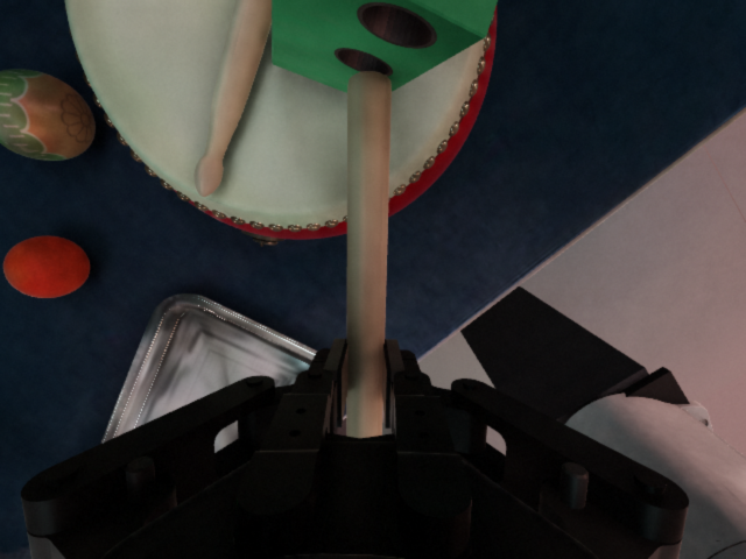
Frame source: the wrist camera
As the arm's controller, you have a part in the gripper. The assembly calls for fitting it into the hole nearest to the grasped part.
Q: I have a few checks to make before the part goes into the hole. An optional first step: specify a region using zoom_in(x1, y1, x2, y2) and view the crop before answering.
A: zoom_in(240, 20, 450, 230)
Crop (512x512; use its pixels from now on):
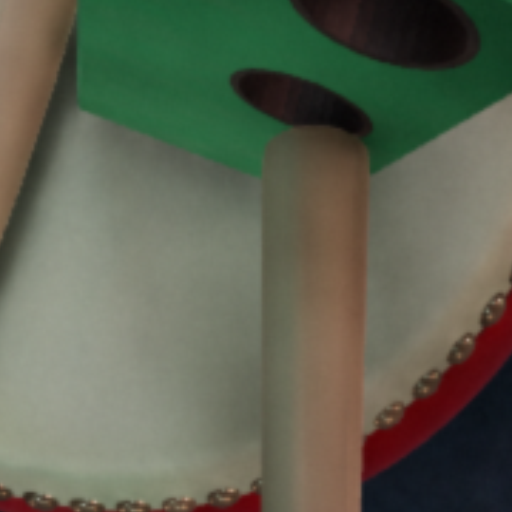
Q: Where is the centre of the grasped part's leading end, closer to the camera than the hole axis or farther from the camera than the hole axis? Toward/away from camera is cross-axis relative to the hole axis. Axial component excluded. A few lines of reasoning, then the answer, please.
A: Leading end at (316, 137), hole at (301, 106)
Gap along the axis ≈ 2.4 mm
Pushed straight in, it lands at (320, 120)
Its miss has a component of 6.8 px farther from the camera
Scale that way ≈ 2.18 px/mm
Offset = 6.8 / 2.18 = 3.1 mm
Answer: farther
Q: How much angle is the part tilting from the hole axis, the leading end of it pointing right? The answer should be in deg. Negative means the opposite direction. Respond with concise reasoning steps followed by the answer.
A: Leading end at (316, 137)
50 mm back along its center line: (311, 471)
If it were straight, that would be at (234, 458)
The difference has a component of 76.6 px right
At about 6.07 px/mm, that's 76.6 / 6.07 = 12.6 mm
Its rear end leans asin(12.6 / 50) = 15° that way, so its leading end points left
Answer: -15
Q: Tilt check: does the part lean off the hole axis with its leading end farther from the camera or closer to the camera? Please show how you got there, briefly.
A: If it were straight, the part would be seen about 75° from end-on
It's seen about 72° from end-on
Its rear end leans 75 - 72 = 3° closer to the camera, so its leading end points farther from the camera
Answer: farther
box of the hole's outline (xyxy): [238, 73, 363, 134]
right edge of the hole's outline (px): (363, 128)
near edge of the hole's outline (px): (306, 83)
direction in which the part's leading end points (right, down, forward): [0.02, -0.98, -0.21]
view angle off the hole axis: 73°
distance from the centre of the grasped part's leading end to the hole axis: 4.5 mm
